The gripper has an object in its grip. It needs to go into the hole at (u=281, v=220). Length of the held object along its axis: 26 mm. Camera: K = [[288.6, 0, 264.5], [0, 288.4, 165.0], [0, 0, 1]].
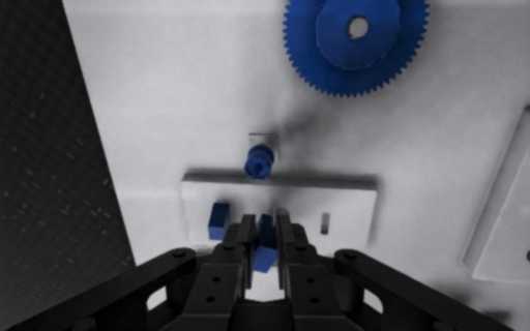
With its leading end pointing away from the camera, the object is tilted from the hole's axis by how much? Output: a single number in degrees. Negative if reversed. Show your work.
If it were straight, the object would be seen about 39° from end-on
It's seen about 47° from end-on
Its back end leans 47 - 39 = 8° away from the camera, so its leading end points toward the camera
Answer: -8
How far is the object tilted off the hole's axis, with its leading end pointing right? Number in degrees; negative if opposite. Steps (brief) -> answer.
Leading end at (263,224)
20 mm back along its center line: (263,251)
If it were straight, that would be at (259,247)
The difference has a component of 4.0 px right
At about 1.82 px/mm, that's 4.0 / 1.82 = 2.2 mm
Its back end leans asin(2.2 / 20) = 6° that way, so its leading end points left
Answer: -6
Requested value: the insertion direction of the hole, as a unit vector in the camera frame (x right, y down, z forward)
[0.11, -0.45, 0.89]
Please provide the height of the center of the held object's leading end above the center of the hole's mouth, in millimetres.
6.4 mm
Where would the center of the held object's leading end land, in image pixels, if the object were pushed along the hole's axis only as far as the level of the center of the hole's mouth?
(264,217)
